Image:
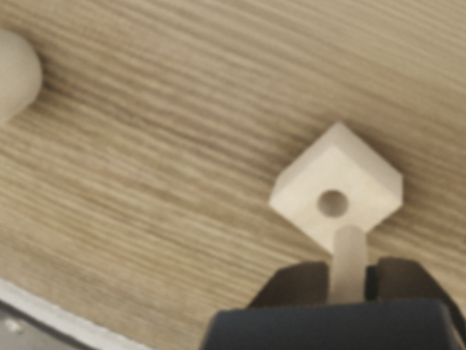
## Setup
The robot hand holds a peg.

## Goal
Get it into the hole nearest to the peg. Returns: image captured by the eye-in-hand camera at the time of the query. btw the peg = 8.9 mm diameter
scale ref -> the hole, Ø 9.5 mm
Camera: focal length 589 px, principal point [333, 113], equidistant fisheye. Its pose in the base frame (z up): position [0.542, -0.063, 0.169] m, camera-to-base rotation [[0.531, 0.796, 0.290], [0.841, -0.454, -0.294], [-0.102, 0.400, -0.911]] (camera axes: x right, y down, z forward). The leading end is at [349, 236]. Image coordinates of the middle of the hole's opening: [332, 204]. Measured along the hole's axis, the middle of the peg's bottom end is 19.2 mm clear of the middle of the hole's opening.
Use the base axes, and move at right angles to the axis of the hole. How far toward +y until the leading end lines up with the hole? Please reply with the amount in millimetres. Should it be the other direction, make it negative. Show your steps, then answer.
Move to the right ≈ -6.2 mm, along [0.64, 0.77, 0.00]
Move away from the viewer ≈ 3.0 mm, along [0.77, -0.64, 0.00]
y: -6.2 × 0.77 + 3.0 × -0.64 = -6.7 mm
Final answer: -6.7

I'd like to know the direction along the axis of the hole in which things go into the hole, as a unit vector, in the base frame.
[0.00, 0.00, -1.00]

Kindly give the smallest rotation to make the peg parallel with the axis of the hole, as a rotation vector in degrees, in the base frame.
[4, -3, 0]

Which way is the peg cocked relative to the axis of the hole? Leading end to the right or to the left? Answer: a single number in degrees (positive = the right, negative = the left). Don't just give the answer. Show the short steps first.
Leading end at [349, 236]
20 mm back along its center line: [350, 283]
If it were straight, that would be at [343, 283]
The difference has a component of 7.3 px to the right
At about 4.07 px/mm, that's 7.3 / 4.07 = 1.8 mm
Its back end leans asin(1.8 / 20) = 5° that way, so its leading end points to the left
Final answer: -5

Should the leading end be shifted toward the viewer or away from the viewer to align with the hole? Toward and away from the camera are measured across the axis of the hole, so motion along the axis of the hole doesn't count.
away

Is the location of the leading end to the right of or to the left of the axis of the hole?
right
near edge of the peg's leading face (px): [351, 223]
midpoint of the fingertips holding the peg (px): [350, 297]
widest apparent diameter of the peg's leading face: 33 px
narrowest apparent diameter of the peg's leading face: 26 px
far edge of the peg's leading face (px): [347, 249]
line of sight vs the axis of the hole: 33 degrees
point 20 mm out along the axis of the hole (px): [325, 243]
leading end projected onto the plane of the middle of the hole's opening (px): [354, 199]
